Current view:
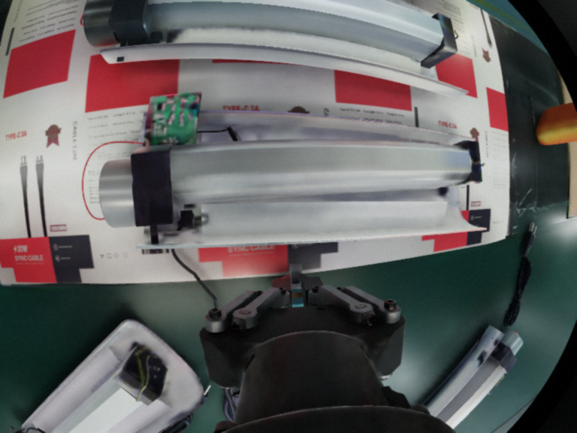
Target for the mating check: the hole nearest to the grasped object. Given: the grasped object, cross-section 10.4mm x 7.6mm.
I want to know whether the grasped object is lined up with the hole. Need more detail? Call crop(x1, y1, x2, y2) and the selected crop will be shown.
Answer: crop(250, 250, 350, 350)
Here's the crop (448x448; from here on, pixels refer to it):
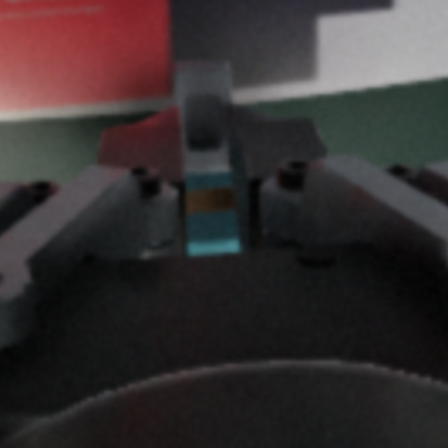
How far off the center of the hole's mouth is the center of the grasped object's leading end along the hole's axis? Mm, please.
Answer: 7.7 mm
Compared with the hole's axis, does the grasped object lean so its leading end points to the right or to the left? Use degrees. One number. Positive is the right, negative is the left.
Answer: 0
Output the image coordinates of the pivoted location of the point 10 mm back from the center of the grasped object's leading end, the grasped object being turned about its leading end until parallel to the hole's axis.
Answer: (202, 117)
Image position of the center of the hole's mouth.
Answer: (204, 200)
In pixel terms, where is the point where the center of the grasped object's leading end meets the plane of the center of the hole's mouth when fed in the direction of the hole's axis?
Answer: (204, 204)
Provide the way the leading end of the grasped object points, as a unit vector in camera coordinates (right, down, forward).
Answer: [0.03, 1.00, 0.07]
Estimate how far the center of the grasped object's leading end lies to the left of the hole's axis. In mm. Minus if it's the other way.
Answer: 0.1
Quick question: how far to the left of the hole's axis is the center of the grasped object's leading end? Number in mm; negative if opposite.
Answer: 0.1
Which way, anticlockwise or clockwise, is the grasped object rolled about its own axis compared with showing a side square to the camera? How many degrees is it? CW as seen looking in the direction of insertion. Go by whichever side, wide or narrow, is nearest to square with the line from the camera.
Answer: Can't tell exactly from this view: probably between 1° clockwise and 27° anticlockwise. A closer look or another angle would help.
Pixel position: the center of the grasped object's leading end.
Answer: (203, 167)
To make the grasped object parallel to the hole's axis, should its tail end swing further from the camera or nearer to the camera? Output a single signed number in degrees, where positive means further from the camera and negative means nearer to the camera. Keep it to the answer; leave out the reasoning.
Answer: -4
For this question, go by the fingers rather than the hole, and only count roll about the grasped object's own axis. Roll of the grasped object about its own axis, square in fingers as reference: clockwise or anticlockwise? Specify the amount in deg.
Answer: Hard to tell from this view: somewhere between 21° clockwise and 7° anticlockwise. A closer look or another angle would help.
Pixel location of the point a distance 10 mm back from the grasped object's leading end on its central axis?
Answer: (202, 115)
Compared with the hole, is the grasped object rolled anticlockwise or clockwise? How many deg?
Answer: Can't tell exactly from this view: probably between 19° clockwise and 10° anticlockwise. A closer look or another angle would help.
